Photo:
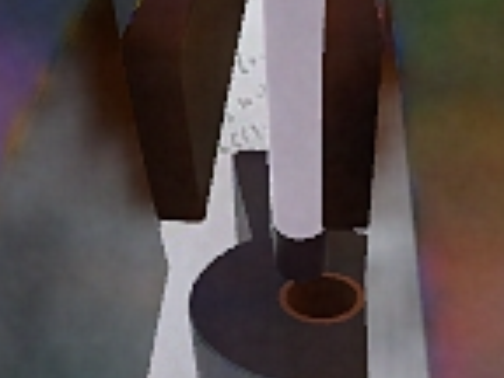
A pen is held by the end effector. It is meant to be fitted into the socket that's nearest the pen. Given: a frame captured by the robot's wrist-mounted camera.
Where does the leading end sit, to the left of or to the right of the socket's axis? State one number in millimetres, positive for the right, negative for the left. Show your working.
Leading end at (301, 266), socket at (321, 296)
Gap along the axis ≈ 7.0 mm
Pushed straight in, it lands at (302, 298)
Its miss has a component of 19.7 px to the left
Scale that way ≈ 6.27 px/mm
Offset = 19.7 / 6.27 = 3.1 mm
Final answer: -3.1
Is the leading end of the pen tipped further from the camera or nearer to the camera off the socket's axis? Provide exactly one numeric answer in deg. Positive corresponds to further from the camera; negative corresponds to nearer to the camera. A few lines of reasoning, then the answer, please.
If it were straight, the pen would be seen about 53° from end-on
It's seen about 37° from end-on
Its tail end leans 53 - 37 = 16° nearer to the camera, so its leading end points further from the camera
Final answer: 16
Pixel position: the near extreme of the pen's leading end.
(301, 286)
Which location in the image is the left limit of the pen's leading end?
(274, 265)
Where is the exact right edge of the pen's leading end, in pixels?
(327, 266)
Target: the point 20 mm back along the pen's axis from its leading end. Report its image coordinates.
(298, 182)
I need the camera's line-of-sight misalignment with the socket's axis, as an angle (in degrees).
50°
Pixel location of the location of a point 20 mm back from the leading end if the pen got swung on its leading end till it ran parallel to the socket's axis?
(299, 159)
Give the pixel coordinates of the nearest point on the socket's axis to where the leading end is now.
(321, 264)
